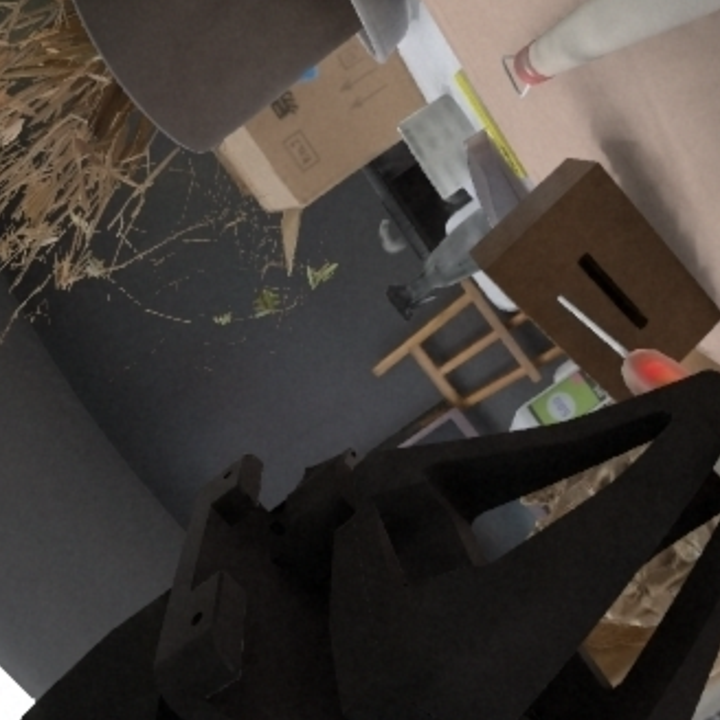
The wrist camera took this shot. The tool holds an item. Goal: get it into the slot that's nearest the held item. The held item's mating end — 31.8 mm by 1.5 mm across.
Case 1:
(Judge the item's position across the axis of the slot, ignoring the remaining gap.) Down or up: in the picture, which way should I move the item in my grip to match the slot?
up
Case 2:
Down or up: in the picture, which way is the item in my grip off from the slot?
down
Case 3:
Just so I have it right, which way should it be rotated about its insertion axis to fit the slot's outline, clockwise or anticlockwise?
Clockwise
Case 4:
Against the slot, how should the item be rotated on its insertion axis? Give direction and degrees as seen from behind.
Clockwise 6°
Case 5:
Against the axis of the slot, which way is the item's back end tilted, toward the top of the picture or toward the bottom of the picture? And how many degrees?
0°
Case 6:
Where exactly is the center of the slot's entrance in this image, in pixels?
(614, 292)
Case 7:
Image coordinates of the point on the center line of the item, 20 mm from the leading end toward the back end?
(610, 340)
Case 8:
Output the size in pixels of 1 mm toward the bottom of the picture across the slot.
2.9
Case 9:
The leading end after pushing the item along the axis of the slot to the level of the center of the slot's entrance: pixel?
(588, 321)
